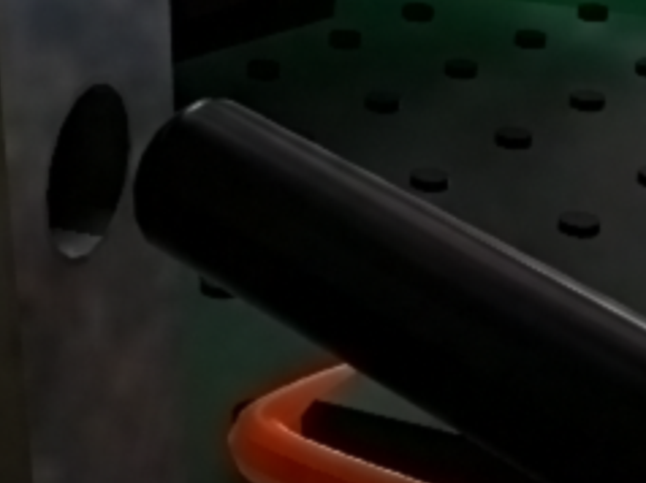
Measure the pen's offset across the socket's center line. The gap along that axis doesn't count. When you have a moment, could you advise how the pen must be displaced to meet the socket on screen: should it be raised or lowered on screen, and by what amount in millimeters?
Lowered, 1.3 mm
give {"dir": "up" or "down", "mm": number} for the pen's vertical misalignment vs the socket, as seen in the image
{"dir": "up", "mm": 1.3}
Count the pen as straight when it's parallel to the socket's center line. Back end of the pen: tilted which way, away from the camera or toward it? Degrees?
Toward the camera, 14.9°
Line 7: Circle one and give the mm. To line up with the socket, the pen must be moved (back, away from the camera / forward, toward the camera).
Forward, toward the camera, 2.2 mm
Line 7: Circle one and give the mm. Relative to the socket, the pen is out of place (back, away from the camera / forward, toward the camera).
Back, away from the camera, 2.2 mm
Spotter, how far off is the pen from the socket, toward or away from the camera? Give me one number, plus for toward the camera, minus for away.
-2.2 mm
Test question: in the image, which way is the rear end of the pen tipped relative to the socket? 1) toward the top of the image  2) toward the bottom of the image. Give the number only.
2
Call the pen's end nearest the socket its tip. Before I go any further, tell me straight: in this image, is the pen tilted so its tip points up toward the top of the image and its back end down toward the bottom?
Yes
